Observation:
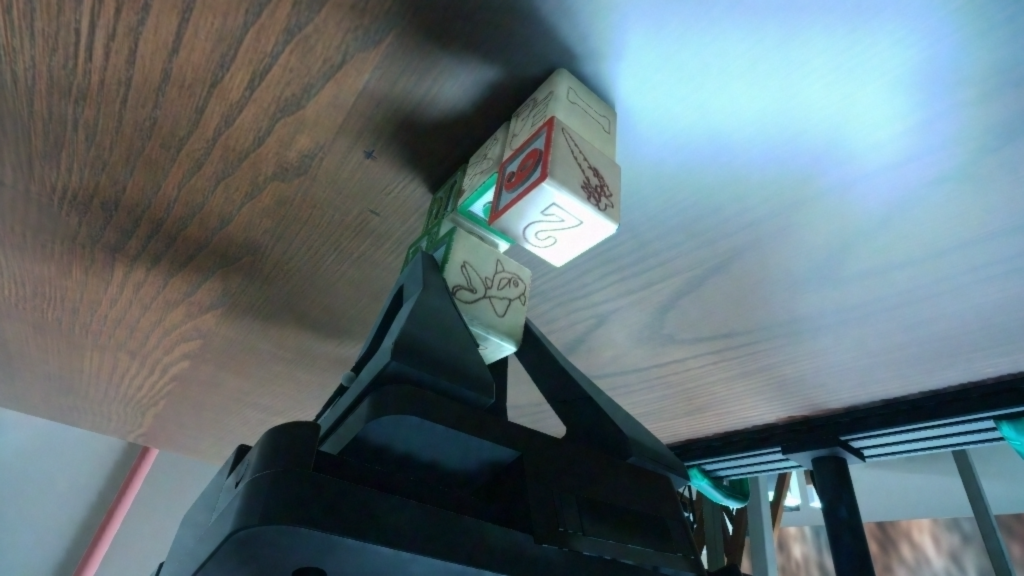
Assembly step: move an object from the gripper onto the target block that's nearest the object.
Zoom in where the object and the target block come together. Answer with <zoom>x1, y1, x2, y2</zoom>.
<zoom>290, 40, 660, 410</zoom>
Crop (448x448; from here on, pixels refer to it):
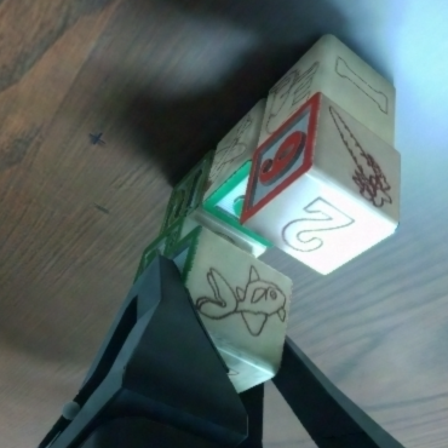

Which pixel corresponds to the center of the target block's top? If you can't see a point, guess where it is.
(261, 207)

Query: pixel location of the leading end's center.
(217, 273)

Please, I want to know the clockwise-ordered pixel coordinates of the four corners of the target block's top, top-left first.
(197, 207), (251, 157), (327, 208), (270, 250)

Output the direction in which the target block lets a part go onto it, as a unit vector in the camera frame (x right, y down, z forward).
[0.13, -0.82, 0.56]

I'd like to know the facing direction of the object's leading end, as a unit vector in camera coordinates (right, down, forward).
[0.14, -0.82, 0.56]

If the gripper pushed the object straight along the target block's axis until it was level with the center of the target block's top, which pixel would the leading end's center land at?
(239, 176)

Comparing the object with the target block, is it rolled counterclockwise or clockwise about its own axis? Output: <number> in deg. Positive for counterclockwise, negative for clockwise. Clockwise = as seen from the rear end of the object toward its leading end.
-0.8

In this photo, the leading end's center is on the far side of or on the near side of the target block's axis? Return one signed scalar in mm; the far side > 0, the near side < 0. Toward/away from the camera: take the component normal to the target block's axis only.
-12

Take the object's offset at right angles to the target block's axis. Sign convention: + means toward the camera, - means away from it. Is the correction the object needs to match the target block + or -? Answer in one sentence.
The correction is -.

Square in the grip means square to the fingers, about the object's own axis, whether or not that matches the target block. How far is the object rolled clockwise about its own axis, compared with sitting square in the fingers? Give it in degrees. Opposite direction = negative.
-0.2

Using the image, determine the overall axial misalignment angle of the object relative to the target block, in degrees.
0.4
